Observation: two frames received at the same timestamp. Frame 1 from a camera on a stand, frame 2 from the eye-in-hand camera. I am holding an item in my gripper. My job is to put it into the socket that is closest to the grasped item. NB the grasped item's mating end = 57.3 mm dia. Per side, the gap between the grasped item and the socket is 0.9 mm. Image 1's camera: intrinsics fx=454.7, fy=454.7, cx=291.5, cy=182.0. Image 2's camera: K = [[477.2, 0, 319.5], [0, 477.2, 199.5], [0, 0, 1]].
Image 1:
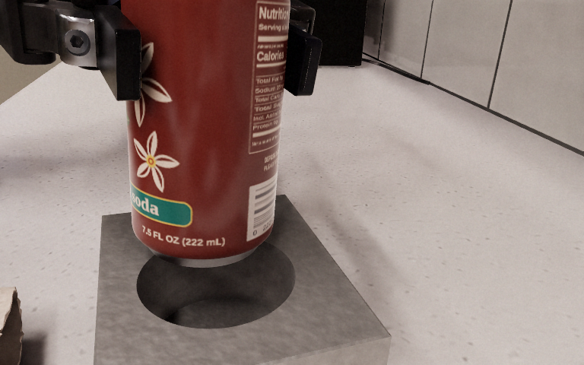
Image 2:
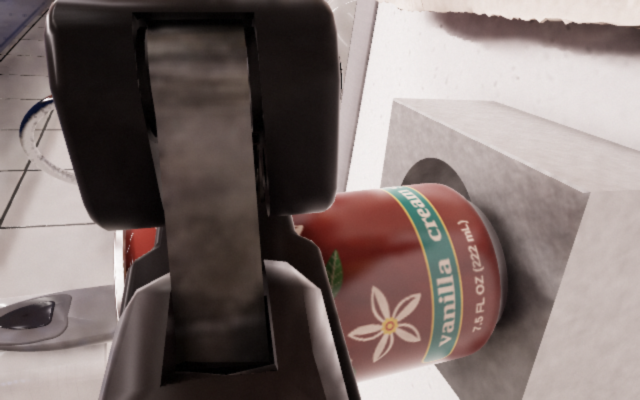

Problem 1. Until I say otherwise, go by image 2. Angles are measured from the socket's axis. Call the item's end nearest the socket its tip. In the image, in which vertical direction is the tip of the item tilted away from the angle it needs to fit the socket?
Up
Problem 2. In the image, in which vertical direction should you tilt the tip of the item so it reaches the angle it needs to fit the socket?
Down
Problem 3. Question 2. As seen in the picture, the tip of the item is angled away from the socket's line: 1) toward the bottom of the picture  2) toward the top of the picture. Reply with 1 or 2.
2
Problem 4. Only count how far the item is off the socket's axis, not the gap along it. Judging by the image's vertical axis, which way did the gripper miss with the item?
Down
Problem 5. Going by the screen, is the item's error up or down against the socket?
The error is down on the screen.
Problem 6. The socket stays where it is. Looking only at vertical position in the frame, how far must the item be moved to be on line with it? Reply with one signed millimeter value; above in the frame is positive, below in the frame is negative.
+11.5 mm
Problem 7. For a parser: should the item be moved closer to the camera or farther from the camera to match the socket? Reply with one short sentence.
It should be moved farther from the camera.
